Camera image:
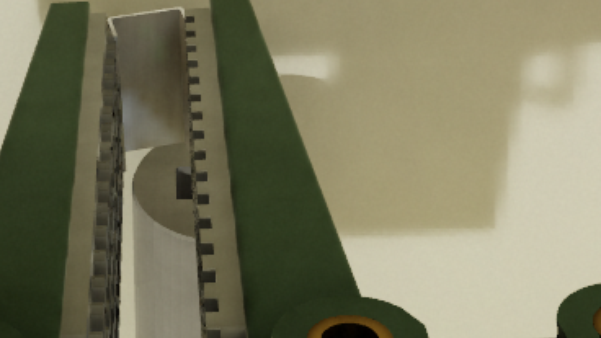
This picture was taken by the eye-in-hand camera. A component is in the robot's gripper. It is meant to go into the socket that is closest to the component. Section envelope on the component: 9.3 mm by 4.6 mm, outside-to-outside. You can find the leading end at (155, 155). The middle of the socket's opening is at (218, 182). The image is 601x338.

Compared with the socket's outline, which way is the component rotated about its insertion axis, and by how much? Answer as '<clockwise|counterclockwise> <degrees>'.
counterclockwise 12
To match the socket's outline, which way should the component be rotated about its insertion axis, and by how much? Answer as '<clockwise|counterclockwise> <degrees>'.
clockwise 12
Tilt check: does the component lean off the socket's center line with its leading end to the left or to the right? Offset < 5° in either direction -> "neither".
neither
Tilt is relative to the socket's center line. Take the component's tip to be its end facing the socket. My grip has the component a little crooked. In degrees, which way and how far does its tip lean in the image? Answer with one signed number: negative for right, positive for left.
-2°
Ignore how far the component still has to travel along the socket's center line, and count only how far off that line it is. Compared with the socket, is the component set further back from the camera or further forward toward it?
Further forward
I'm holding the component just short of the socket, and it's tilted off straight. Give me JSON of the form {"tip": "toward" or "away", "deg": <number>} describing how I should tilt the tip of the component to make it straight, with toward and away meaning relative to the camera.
{"tip": "away", "deg": 4}
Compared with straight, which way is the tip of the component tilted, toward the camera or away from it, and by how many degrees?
Toward the camera, 4°
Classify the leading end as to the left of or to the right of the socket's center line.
left
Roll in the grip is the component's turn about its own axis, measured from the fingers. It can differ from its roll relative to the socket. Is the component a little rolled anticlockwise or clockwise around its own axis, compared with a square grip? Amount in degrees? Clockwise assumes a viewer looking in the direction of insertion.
11° anticlockwise
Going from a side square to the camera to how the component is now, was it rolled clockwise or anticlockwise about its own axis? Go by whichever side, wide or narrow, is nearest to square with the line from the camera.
anticlockwise
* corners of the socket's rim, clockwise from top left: (175, 166), (258, 165), (262, 198), (176, 199)
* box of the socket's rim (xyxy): [175, 165, 262, 199]
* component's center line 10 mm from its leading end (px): (152, 88)
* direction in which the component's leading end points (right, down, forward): [0.03, 0.87, 0.50]
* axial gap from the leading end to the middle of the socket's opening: 13 mm
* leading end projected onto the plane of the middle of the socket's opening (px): (156, 235)
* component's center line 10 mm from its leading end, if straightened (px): (155, 92)
